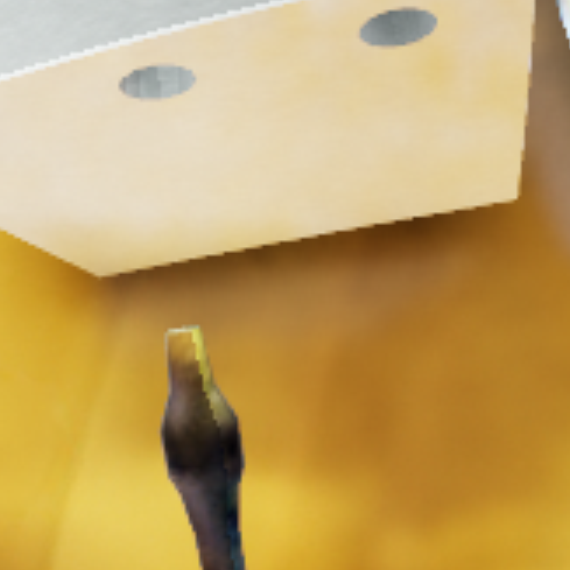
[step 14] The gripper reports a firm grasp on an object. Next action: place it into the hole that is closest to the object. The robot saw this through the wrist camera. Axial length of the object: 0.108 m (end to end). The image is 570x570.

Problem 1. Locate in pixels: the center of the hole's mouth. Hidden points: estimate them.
(157, 82)

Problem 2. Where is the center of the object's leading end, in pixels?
(182, 329)

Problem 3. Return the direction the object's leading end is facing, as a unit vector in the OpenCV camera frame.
[-0.16, -0.98, -0.13]

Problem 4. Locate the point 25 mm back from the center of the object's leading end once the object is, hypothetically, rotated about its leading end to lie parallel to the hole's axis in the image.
(208, 557)

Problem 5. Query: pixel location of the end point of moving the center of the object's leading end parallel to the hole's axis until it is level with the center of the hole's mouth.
(155, 75)

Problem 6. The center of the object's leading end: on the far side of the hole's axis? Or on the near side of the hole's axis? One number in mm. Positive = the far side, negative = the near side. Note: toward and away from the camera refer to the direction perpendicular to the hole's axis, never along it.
-2.1

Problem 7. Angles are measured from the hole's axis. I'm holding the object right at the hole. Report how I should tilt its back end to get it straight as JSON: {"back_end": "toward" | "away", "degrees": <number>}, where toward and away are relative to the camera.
{"back_end": "toward", "degrees": 17}

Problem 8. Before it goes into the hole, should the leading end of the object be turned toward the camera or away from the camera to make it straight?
away

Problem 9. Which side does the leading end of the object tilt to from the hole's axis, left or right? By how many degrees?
left, 3°

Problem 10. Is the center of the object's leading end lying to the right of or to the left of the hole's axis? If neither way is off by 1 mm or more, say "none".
none

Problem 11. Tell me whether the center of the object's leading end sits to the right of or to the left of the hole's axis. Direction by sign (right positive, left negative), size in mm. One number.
-0.2
